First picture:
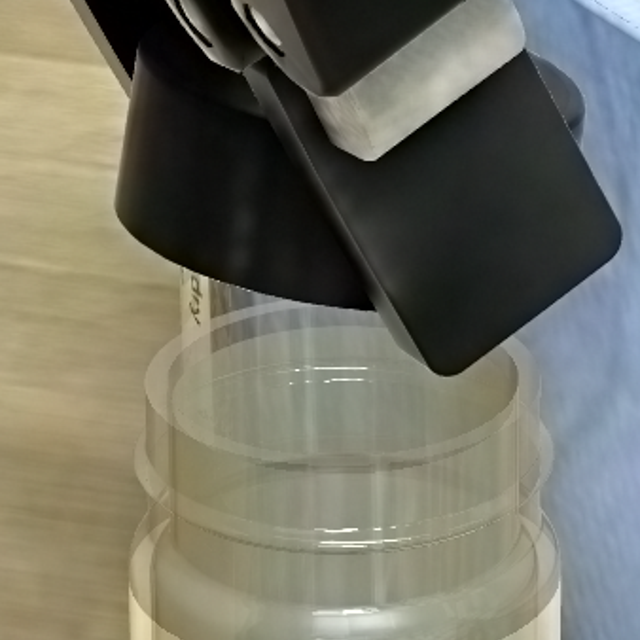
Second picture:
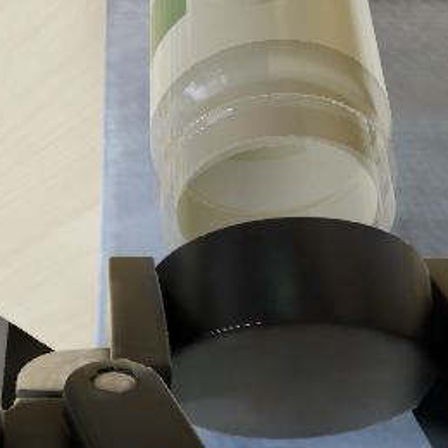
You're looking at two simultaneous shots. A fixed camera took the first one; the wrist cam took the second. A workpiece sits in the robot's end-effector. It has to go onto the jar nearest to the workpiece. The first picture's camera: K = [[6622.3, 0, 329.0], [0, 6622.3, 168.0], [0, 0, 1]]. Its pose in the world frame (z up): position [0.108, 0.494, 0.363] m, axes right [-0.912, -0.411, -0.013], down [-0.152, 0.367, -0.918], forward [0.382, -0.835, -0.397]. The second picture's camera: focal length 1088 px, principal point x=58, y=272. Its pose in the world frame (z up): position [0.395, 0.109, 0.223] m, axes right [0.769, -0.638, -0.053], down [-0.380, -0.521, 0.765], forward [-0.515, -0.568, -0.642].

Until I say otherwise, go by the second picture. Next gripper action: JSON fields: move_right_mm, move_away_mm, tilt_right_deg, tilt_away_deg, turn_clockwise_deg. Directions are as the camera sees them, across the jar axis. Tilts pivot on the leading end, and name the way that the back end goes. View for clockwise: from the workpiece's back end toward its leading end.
{"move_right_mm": -0.1, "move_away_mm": 0.0, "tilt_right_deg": 1, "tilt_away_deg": -10, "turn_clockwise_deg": 0}
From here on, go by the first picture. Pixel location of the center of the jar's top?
x=342, y=378
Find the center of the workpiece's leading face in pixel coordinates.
x=339, y=233
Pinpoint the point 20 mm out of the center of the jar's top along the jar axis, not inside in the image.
x=339, y=178
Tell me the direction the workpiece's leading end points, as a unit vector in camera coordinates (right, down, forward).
[-0.13, 0.94, 0.31]
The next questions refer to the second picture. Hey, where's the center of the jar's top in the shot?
x=276, y=220
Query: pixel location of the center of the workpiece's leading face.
x=284, y=291
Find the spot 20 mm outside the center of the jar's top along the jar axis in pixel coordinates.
x=286, y=320
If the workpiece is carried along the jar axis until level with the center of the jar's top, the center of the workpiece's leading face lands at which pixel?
x=276, y=220
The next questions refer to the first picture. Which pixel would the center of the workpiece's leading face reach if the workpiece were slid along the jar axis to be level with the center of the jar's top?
x=341, y=378
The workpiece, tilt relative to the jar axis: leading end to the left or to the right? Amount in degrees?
left, 8°
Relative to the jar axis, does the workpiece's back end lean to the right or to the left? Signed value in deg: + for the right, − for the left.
8
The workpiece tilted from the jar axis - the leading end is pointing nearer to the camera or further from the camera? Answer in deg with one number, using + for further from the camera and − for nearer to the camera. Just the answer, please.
-5
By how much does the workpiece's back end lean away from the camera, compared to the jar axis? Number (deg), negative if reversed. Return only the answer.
5
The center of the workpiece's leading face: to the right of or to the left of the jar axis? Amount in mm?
left, 0.1 mm
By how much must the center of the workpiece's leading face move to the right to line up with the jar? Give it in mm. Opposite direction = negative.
0.1
